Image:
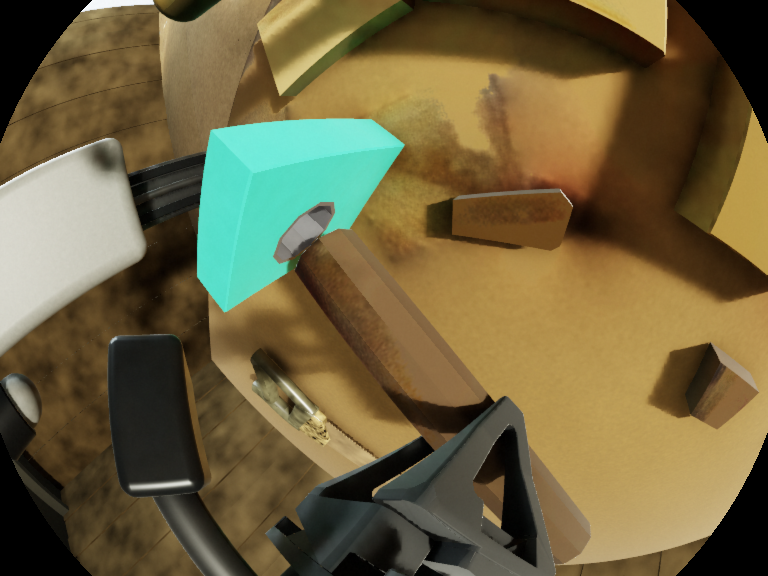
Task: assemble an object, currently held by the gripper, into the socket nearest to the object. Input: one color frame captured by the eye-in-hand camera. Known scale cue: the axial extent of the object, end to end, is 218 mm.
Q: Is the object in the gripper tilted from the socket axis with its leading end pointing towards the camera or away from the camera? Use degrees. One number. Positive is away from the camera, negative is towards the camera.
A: 9.5
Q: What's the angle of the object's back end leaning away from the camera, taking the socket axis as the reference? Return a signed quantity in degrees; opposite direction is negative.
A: -9.5
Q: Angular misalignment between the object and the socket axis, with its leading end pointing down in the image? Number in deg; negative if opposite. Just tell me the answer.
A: -6.9
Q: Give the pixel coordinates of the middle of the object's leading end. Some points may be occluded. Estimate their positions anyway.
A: (324, 253)
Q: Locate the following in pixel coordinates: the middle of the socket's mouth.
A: (305, 233)
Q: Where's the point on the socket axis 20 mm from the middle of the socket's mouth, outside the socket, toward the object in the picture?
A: (332, 260)
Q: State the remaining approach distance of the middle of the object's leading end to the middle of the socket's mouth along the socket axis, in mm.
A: 14.3 mm
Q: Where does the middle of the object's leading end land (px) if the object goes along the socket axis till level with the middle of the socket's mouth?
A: (306, 234)
